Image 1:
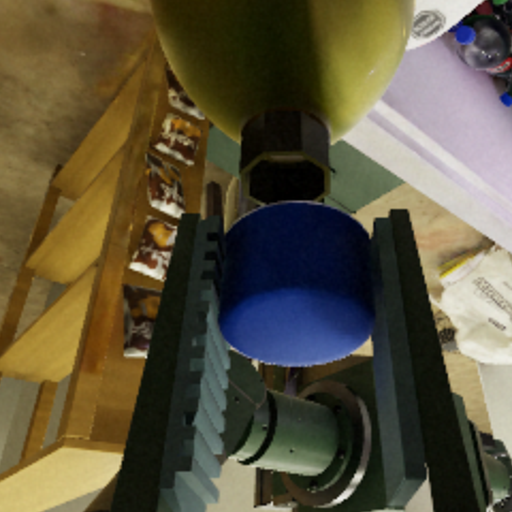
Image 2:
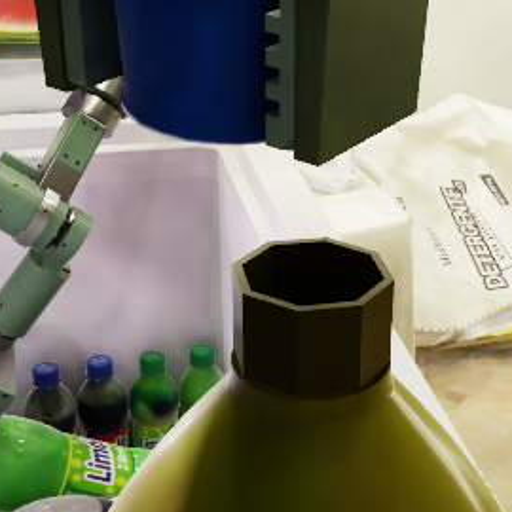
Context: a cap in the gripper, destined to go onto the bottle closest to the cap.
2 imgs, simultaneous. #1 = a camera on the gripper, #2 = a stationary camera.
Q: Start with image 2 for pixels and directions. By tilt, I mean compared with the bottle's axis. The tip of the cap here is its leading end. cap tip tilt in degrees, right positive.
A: 3
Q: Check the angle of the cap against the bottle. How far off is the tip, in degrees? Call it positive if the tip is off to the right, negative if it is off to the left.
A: +3°
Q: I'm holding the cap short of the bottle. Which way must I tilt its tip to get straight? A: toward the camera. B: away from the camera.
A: A
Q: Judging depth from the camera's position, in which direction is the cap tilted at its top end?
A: Toward the camera's position
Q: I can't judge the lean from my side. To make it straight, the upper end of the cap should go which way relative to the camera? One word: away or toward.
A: away
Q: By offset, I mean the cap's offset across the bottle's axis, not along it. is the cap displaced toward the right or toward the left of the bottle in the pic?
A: toward the left
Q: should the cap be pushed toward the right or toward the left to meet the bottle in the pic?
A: toward the right
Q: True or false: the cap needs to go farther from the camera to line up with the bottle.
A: True
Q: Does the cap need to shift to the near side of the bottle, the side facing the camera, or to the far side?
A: far
